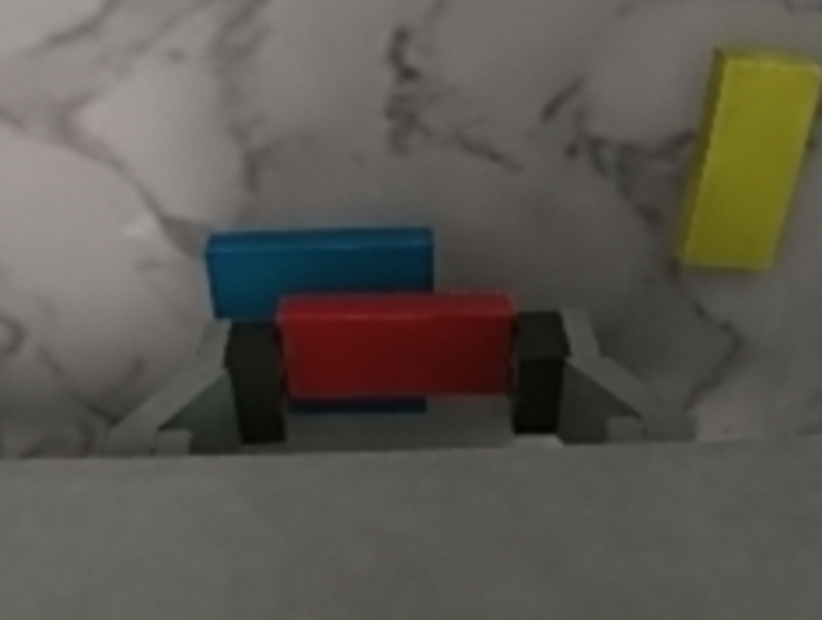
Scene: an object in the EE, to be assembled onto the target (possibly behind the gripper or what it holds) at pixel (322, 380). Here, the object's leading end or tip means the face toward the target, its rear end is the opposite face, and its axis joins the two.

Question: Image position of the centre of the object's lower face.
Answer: x=396, y=334

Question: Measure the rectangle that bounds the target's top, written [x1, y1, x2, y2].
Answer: [212, 340, 429, 417]

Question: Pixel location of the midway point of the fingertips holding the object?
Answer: x=396, y=339

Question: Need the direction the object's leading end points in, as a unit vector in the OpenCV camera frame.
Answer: [0.02, -0.66, 0.75]

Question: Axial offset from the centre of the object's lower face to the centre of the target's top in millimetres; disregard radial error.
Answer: 4.3 mm

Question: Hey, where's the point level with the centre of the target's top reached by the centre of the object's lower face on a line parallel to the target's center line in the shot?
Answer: x=395, y=320

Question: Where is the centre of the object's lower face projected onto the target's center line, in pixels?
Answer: x=321, y=394

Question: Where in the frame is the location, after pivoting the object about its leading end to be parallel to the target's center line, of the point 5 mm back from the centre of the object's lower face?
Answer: x=396, y=350

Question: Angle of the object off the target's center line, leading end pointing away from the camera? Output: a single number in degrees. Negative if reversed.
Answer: 1

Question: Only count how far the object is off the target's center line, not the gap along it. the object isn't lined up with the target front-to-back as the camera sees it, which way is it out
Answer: forward, toward the camera

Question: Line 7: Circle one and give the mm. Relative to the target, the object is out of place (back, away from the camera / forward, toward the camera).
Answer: Forward, toward the camera, 15.8 mm

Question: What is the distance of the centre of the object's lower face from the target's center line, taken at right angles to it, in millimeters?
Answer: 21.4
